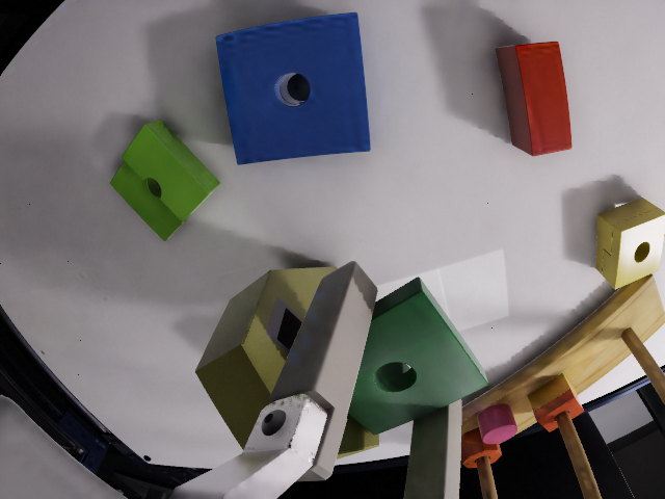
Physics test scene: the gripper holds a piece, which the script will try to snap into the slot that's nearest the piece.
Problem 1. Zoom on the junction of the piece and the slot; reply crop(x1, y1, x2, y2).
crop(190, 179, 510, 499)
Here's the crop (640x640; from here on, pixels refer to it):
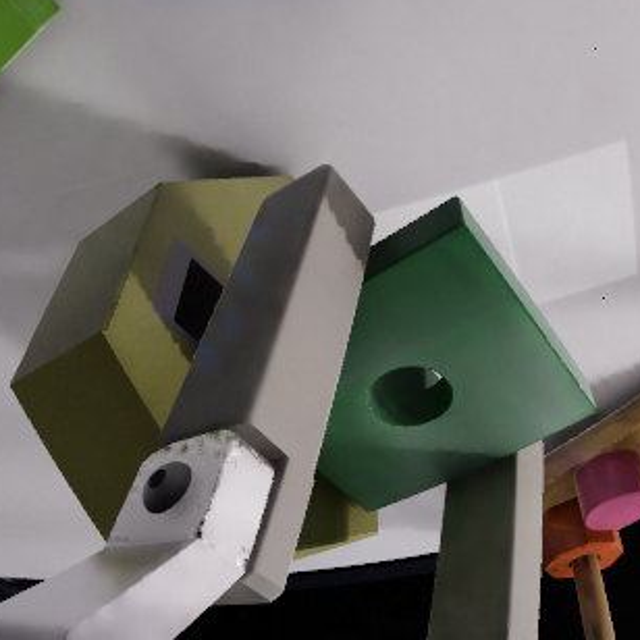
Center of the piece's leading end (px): (296, 417)
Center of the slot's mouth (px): (271, 365)
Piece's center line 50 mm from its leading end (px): (489, 321)
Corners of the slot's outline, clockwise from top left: (191, 256), (347, 397), (347, 460), (173, 320)
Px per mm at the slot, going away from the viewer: 2.2
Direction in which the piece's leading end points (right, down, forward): [-0.78, 0.53, 0.33]
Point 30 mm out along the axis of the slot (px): (376, 311)
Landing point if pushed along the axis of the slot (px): (290, 420)
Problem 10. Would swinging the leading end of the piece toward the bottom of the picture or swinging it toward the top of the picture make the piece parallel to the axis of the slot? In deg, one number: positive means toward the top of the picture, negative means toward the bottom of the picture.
0
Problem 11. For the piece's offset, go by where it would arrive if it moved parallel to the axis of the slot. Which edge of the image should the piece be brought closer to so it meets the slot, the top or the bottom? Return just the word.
top
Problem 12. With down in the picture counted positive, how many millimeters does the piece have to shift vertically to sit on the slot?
-14 mm
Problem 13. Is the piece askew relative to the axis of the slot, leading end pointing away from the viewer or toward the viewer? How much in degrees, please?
Toward, 1°
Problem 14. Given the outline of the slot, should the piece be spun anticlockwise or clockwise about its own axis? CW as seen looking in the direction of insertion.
Anticlockwise
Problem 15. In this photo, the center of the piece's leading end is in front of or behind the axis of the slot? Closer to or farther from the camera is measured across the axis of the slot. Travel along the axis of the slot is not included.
In front
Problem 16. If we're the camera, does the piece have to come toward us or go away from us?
away from us
